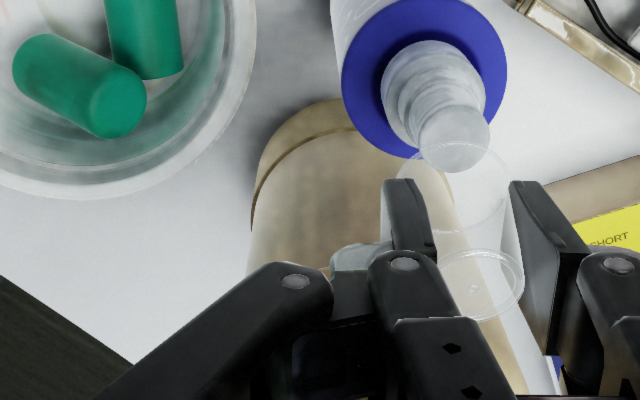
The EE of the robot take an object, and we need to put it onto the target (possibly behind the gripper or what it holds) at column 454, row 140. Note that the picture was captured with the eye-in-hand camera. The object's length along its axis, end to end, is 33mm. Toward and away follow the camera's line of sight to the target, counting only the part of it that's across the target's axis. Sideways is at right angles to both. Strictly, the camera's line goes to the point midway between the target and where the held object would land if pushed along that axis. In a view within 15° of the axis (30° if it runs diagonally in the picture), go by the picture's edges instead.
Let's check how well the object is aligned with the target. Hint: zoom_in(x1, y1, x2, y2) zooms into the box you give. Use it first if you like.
zoom_in(250, 10, 570, 330)
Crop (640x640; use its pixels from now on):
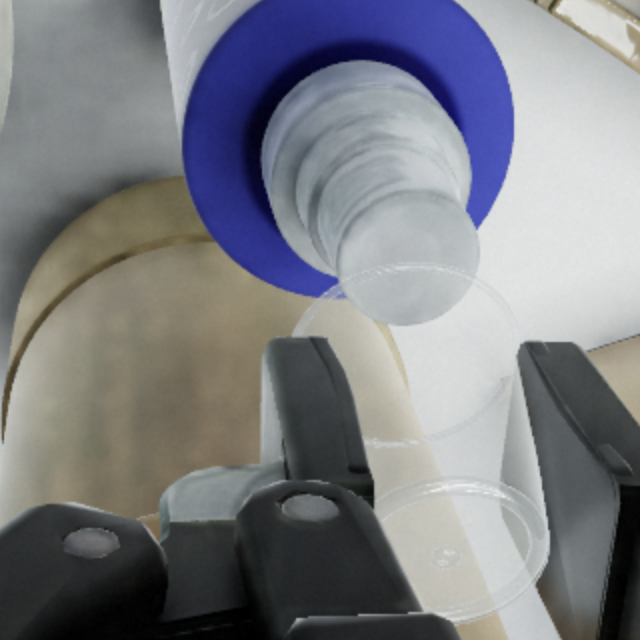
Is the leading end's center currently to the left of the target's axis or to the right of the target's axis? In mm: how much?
left, 5.4 mm
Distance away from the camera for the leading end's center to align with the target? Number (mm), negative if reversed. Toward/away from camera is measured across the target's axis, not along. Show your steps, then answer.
Leading end at (402,356), target at (409,260)
Gap along the axis ≈ 7.9 mm
Pushed straight on, it lands at (391,331)
Its miss has a component of 57.5 px further from the camera
Scale that way ≈ 7.54 px/mm
Offset = 57.5 / 7.54 = 7.6 mm
=> -7.6
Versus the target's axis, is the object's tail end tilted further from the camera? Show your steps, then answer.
If it were straight, the object would be seen about 26° from end-on
It's seen about 39° from end-on
Its tail end leans 39 - 26 = 13° further from the camera, so its leading end points nearer to the camera
=> yes
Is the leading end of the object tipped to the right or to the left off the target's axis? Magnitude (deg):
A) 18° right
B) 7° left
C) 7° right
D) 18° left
C
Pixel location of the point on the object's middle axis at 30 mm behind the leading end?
(441,537)
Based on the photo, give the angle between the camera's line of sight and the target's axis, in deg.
22°
